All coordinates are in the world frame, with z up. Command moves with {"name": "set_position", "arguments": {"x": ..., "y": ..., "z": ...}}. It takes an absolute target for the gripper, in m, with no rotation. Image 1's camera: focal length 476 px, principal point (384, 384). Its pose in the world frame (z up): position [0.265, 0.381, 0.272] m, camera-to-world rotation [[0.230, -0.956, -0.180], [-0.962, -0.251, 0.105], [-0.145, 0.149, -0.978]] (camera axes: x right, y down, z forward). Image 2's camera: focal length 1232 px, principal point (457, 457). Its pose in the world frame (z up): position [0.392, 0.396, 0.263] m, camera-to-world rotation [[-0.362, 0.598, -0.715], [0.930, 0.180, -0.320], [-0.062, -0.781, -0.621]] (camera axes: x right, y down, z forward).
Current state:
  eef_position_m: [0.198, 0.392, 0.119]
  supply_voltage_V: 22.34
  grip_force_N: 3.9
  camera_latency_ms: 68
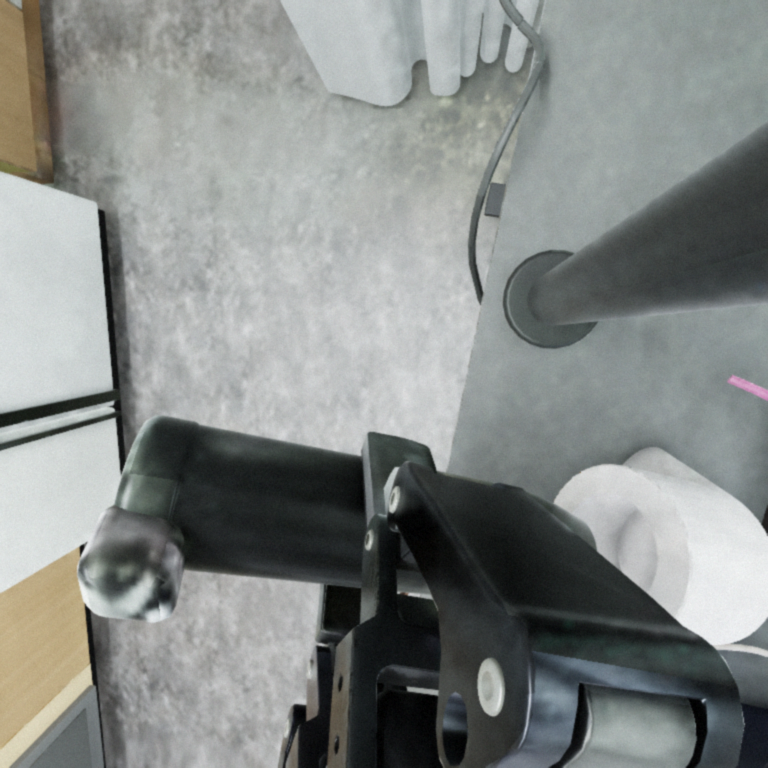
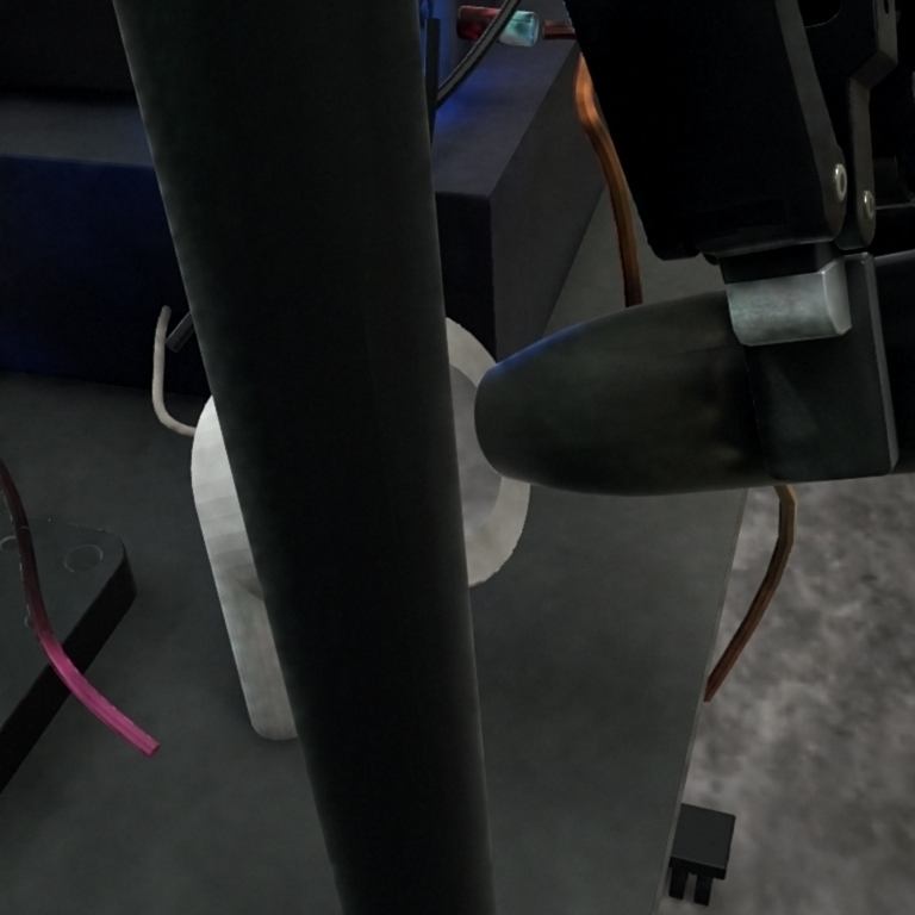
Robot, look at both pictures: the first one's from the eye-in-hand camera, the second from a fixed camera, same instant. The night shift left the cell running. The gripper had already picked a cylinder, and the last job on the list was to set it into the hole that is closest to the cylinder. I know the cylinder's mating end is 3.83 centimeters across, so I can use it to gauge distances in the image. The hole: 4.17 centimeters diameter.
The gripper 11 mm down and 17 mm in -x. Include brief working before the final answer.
Now at [0.198, 0.392, 0.119]
Move by [-0.017, 0.000, -0.011]
x: 0.198 - 0.017 = 0.181
y: 0.392 + 0.000 = 0.392
z: 0.119 - 0.011 = 0.108
Answer: {"name": "set_position", "arguments": {"x": 0.181, "y": 0.392, "z": 0.108}}
